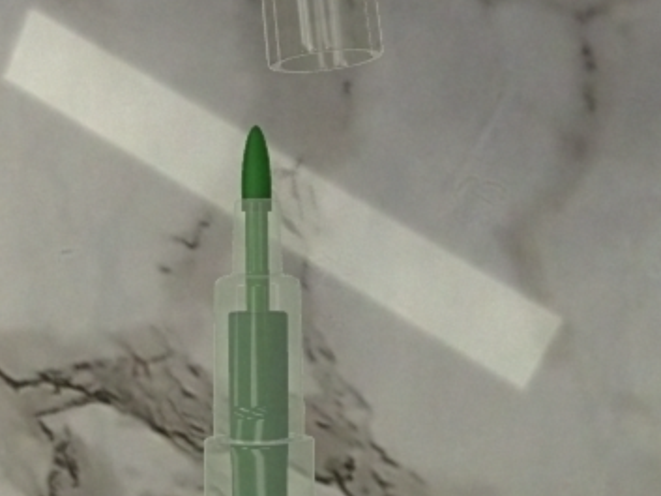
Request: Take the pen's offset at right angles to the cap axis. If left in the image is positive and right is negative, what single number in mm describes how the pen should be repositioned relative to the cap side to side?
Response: -6.8 mm
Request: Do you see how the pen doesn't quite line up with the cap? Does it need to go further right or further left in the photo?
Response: It needs to go further right.
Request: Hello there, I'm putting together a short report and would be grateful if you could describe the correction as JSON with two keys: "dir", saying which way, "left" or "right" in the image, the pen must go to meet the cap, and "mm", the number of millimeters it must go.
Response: {"dir": "right", "mm": 6.8}
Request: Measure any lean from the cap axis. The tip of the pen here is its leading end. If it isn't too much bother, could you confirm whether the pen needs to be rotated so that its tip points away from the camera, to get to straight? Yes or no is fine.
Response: Yes
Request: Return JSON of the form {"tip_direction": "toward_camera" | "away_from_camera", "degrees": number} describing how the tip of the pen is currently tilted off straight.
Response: {"tip_direction": "toward_camera", "degrees": 4}
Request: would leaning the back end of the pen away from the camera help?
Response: no
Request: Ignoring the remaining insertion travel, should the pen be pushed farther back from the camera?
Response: Yes.
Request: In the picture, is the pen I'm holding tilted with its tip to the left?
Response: No
